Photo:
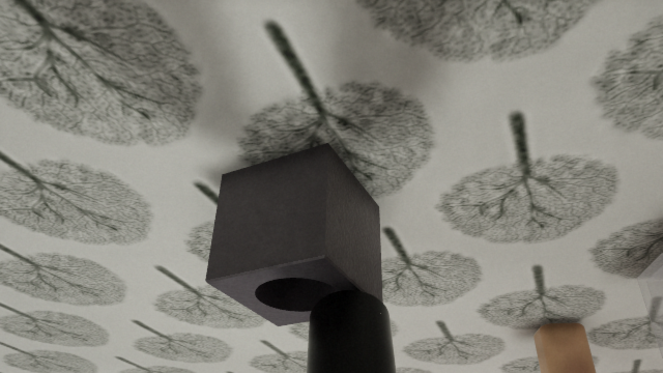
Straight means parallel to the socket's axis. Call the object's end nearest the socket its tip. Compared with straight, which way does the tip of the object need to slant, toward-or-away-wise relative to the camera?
Toward the camera
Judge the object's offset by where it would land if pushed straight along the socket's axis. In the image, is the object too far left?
No
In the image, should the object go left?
Yes
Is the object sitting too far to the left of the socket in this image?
No
